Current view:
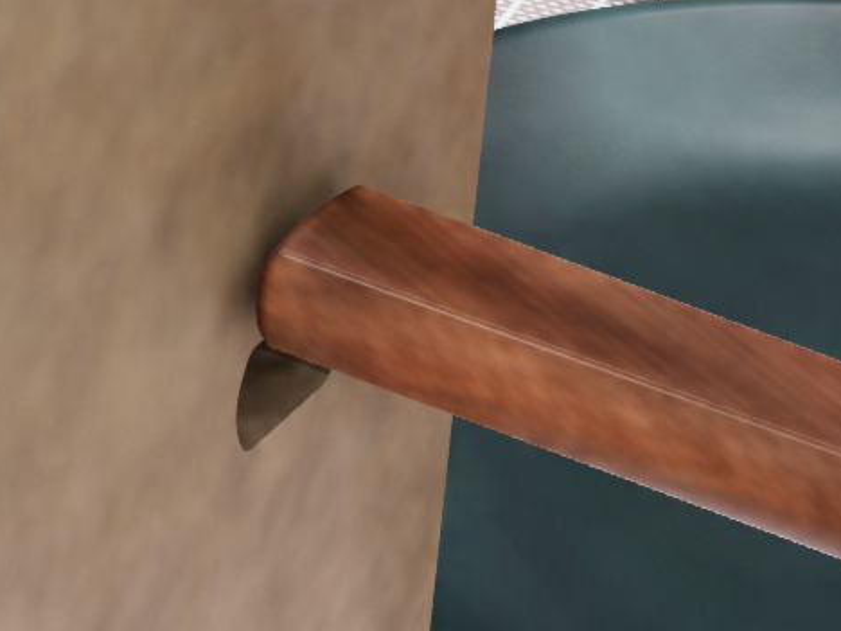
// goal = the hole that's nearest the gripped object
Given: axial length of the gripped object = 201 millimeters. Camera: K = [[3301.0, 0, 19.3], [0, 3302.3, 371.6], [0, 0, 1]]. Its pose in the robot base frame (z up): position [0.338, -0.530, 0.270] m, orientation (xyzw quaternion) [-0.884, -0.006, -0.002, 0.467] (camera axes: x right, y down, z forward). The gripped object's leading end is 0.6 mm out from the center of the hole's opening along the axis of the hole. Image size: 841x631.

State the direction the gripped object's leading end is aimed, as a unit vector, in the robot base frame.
[-0.83, 0.56, 0.00]
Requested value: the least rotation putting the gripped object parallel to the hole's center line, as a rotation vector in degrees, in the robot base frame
[0, 0, 0]
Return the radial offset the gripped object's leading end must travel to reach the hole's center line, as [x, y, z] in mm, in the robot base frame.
[1.4, 2.1, -12.4]
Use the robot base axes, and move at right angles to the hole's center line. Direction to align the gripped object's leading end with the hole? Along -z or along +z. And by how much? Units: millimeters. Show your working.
Move toward the bottom of the picture ≈ 8.5 mm, along [-0.34, -0.49, -0.80]
Move to the far side ≈ 9.5 mm, along [0.45, 0.66, -0.60]
z: 8.5 × -0.8 + 9.5 × -0.6 = -12.5 mm
Final answer: -z, 12.5 mm
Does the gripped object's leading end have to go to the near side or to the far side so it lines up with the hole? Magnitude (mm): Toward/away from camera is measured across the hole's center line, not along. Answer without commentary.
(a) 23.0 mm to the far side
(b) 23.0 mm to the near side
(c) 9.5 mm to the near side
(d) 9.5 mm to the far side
d
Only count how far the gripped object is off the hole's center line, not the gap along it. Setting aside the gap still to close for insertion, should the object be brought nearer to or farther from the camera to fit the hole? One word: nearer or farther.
farther
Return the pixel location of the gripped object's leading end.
(289, 255)
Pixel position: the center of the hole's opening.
(291, 365)
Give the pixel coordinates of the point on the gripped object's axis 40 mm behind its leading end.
(742, 420)
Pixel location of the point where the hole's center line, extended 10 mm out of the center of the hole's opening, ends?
(394, 404)
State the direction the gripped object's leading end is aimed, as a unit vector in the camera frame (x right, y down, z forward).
[-0.82, -0.33, 0.46]
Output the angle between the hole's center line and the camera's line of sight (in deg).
67 degrees
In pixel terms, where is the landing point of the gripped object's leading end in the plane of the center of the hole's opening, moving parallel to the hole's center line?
(283, 253)
